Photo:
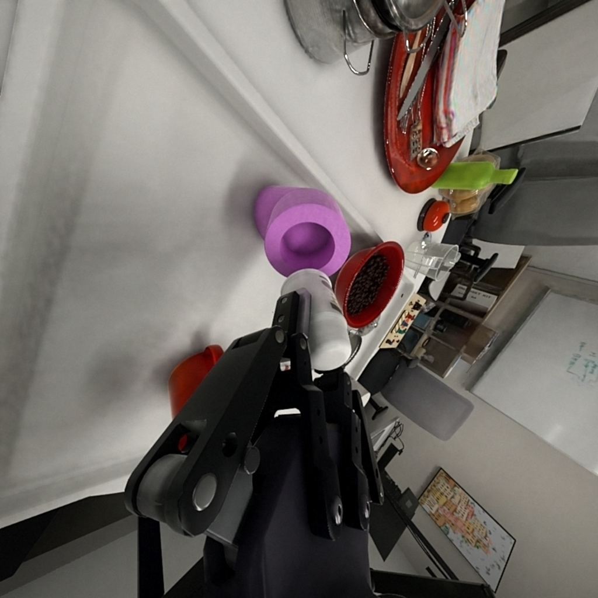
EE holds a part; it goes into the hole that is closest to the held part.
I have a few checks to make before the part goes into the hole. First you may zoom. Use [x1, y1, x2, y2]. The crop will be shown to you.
[200, 210, 410, 420]
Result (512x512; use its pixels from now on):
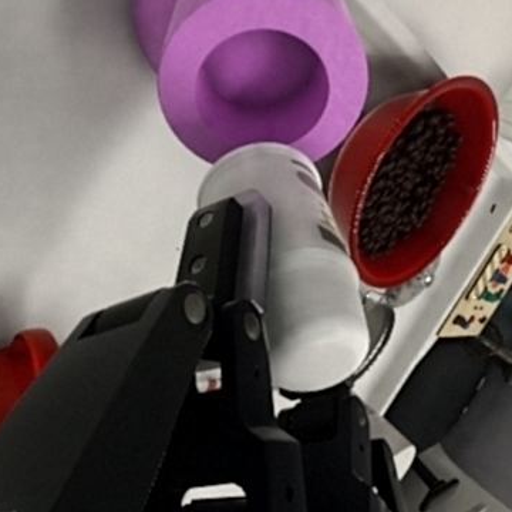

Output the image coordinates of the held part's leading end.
(258, 197)

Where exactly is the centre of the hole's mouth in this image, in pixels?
(261, 95)

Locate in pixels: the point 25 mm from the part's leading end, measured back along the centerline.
(275, 242)

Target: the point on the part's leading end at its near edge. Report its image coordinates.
(255, 142)

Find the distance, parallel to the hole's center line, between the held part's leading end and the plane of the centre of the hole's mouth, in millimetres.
19.4 mm

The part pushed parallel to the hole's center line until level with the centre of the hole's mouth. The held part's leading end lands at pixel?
(257, 164)

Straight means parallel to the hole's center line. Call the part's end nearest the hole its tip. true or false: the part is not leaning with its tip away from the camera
false

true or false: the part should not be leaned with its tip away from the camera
true

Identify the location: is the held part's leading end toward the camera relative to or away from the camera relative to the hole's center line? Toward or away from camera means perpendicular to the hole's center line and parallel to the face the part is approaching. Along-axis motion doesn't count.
Away

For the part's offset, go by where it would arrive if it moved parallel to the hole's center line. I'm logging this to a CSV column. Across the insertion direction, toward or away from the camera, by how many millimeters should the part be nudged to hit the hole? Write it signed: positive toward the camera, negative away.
30.1

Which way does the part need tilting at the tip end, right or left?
Right

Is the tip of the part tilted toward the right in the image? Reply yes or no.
no

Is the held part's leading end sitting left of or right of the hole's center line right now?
Left

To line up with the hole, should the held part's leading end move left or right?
Right
